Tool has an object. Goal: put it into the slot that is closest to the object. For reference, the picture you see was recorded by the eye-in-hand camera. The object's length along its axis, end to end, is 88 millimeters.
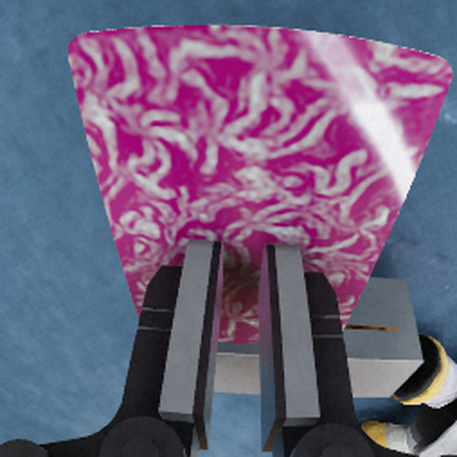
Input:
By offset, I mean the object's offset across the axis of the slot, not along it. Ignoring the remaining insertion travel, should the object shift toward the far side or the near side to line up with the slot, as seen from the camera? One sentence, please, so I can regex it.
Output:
It should shift toward the far side.
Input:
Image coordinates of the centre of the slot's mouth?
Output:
(315, 325)
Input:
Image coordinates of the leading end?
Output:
(239, 343)
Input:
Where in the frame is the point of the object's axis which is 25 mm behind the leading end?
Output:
(243, 295)
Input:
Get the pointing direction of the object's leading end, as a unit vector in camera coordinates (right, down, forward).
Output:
[-0.03, 0.58, 0.81]
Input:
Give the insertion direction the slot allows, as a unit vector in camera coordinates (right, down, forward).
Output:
[-0.02, 0.59, 0.81]
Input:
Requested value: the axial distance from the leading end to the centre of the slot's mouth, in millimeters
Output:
23.0
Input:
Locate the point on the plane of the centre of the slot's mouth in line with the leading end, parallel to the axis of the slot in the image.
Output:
(237, 374)
